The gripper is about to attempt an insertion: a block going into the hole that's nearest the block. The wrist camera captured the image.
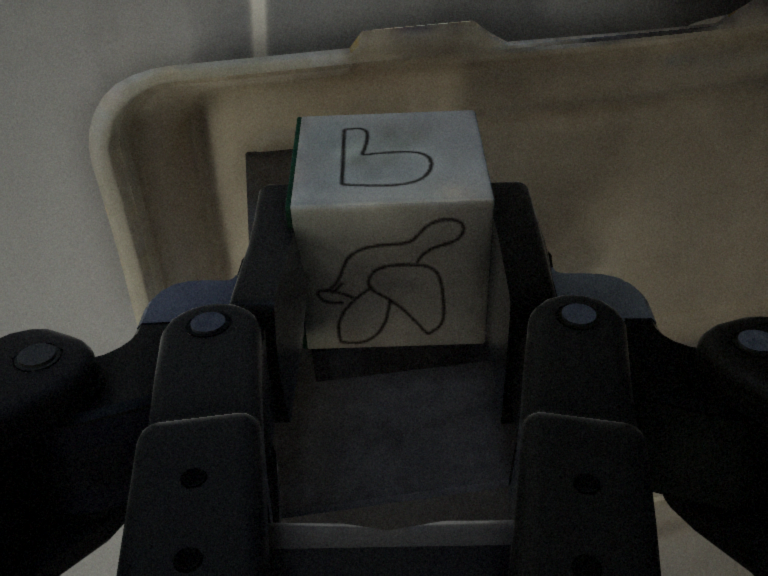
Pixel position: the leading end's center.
(392, 294)
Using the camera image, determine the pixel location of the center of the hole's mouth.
(393, 319)
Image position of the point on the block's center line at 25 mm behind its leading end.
(387, 177)
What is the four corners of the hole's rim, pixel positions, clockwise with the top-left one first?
(301, 284), (459, 267), (498, 359), (313, 382)
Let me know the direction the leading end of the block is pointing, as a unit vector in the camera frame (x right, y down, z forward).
[0.04, 0.77, 0.63]
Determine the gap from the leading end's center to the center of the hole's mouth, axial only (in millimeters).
6 mm
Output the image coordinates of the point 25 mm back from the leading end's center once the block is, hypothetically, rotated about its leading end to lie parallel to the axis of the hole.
(389, 172)
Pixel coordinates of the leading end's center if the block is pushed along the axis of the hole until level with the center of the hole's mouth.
(393, 320)
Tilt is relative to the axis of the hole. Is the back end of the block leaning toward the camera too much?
Yes
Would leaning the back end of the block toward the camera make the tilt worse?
Yes
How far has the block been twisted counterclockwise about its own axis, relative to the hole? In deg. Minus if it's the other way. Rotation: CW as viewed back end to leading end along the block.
-9
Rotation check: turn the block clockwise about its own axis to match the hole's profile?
No
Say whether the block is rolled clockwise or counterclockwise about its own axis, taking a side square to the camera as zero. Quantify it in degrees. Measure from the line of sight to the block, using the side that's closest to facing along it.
Clockwise, 1°
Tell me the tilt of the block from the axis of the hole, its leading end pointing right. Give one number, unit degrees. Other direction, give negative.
1
